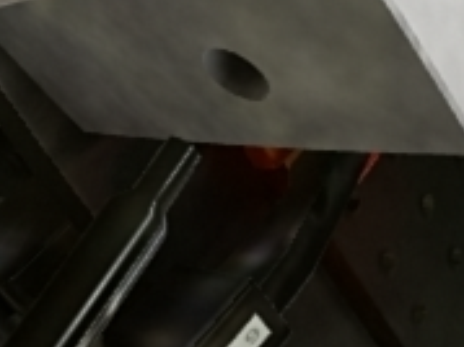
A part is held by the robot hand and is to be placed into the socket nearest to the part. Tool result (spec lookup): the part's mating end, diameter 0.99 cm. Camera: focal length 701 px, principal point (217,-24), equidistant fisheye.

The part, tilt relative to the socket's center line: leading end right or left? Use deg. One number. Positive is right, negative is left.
-0.3
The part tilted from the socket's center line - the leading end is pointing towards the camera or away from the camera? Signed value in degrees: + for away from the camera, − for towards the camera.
-0.5
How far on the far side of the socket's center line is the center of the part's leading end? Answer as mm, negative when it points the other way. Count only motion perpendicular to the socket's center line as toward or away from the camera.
8.6
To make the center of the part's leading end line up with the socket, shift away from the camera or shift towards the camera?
Towards
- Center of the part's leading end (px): (184,148)
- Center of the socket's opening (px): (235,75)
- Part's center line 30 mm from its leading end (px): (71,311)
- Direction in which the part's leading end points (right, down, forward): [0.50, -0.67, 0.55]
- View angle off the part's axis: 70.0°
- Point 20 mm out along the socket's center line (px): (162,182)
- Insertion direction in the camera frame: [0.50, -0.66, 0.55]
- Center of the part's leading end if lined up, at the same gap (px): (197,131)
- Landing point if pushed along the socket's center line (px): (220,95)
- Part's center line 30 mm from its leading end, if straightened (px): (70,311)
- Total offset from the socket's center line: 8.6 mm
